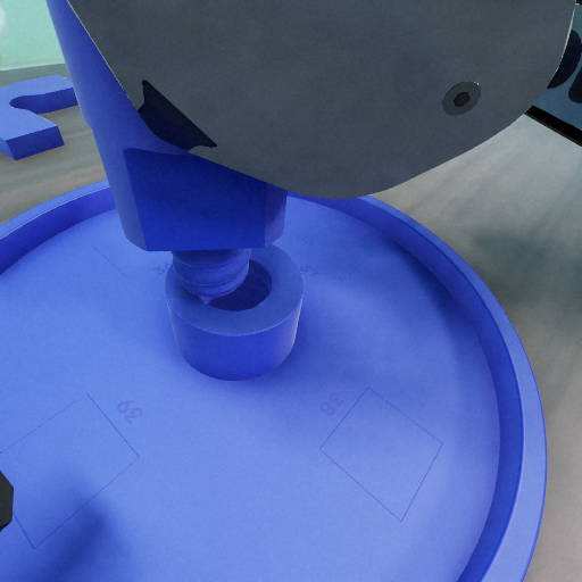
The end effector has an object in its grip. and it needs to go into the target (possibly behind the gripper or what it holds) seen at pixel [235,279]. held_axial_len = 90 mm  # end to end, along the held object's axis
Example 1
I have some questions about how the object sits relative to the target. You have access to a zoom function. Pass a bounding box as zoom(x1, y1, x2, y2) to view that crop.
zoom(100, 130, 360, 390)
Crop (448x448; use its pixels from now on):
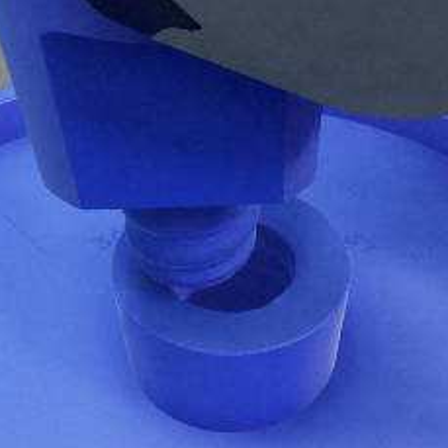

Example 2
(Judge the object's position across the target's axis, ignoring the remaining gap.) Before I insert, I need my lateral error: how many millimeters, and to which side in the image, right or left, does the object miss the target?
6.9 mm, left

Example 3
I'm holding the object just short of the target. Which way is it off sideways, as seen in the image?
Left.

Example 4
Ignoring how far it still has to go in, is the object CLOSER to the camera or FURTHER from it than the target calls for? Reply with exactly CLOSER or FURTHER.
CLOSER

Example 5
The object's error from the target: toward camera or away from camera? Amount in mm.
Toward camera, 1.2 mm.

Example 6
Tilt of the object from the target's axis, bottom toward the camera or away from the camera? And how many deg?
toward, 1°

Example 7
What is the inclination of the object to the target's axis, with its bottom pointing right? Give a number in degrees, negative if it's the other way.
0
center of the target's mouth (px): [232, 257]
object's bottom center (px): [193, 257]
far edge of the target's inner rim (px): [228, 211]
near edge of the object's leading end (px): [194, 294]
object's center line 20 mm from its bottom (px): [185, 164]
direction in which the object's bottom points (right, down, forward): [-0.09, 0.69, 0.72]
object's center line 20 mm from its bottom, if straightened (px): [186, 165]
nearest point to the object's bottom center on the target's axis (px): [232, 251]
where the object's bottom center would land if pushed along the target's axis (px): [194, 264]
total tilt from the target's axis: 1°
